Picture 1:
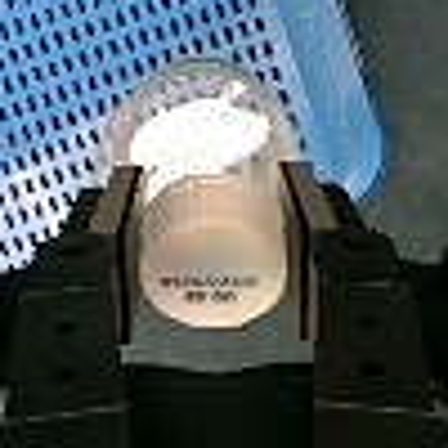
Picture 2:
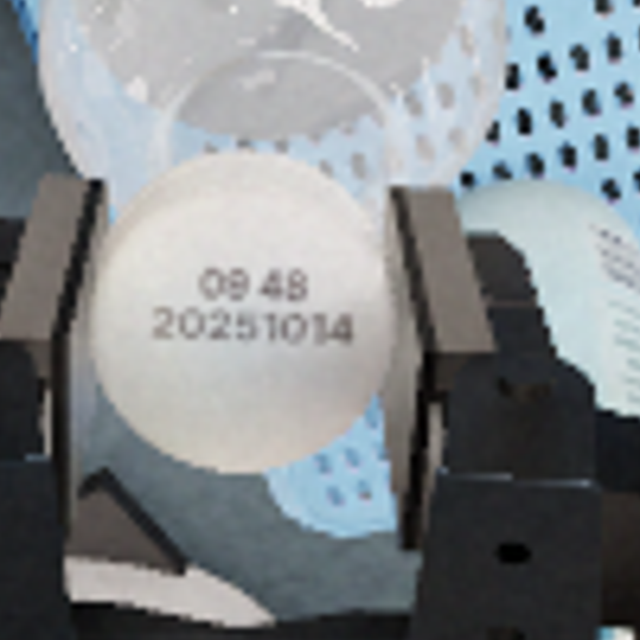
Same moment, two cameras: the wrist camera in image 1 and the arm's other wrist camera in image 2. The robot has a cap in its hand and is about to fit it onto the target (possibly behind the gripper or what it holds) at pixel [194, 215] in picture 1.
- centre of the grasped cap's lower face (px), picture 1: (213, 227)
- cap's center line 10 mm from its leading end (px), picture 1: (213, 261)
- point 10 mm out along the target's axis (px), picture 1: (192, 229)
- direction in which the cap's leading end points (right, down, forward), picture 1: [0.00, -0.50, 0.86]
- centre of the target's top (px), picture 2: (281, 248)
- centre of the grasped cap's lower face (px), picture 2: (241, 295)
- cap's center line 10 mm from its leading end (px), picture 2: (242, 319)
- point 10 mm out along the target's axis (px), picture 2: (283, 305)
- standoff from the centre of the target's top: 9 mm
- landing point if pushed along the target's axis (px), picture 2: (241, 246)
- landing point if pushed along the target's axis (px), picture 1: (213, 216)

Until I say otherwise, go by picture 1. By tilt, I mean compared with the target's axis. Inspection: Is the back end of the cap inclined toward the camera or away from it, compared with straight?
The back end is inclined 24° away from the camera.

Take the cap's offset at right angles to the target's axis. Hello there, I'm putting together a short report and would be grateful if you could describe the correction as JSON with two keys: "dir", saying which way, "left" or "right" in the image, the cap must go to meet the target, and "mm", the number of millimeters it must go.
{"dir": "left", "mm": 4}

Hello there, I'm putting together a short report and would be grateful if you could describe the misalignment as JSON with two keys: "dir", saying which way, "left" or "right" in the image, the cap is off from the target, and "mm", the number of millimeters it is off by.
{"dir": "right", "mm": 4}
